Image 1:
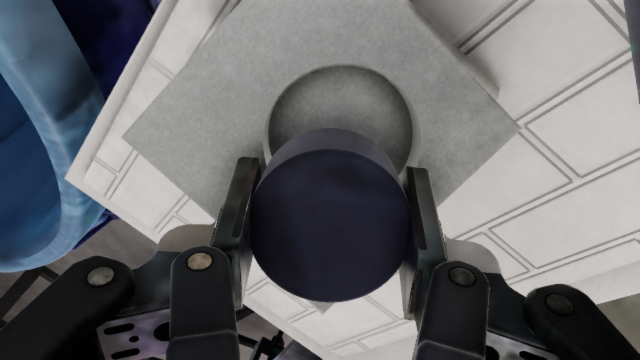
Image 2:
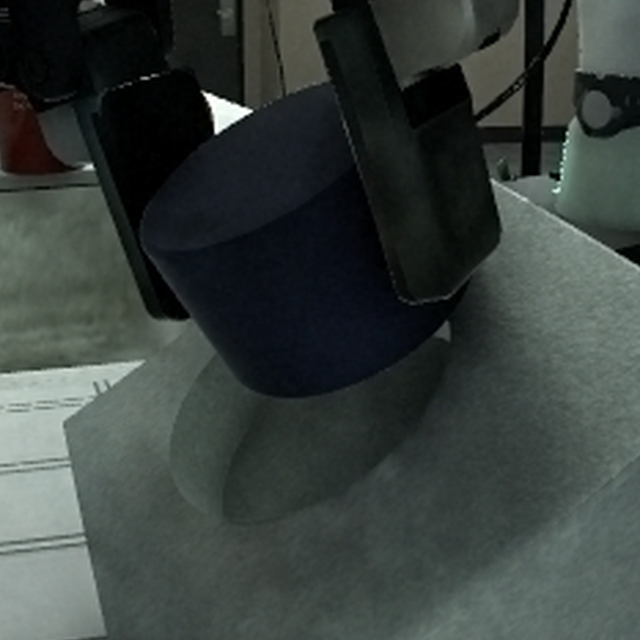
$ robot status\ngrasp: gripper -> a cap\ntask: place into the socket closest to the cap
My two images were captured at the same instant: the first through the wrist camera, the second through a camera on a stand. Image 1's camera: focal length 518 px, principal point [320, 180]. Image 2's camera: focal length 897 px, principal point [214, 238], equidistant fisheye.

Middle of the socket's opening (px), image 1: [342, 144]
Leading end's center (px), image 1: [330, 195]
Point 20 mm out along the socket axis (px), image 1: [345, 158]
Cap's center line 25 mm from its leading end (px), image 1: [329, 227]
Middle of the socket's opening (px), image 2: [301, 385]
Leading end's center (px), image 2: [349, 299]
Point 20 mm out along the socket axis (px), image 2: [227, 291]
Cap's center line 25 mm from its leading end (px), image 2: [271, 170]
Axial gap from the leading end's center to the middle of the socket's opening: 0.0015 m
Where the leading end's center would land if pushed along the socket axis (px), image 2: [354, 306]
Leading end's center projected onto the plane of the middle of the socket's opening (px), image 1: [330, 194]
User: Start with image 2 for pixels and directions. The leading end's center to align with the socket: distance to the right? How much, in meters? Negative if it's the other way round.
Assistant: -0.0134
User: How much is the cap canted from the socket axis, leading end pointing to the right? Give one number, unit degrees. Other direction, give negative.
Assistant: -3
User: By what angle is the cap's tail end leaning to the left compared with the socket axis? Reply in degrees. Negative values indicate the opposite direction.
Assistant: -3
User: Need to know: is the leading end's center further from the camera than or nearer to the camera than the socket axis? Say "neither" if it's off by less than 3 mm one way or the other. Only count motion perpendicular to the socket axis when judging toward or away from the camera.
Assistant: Further
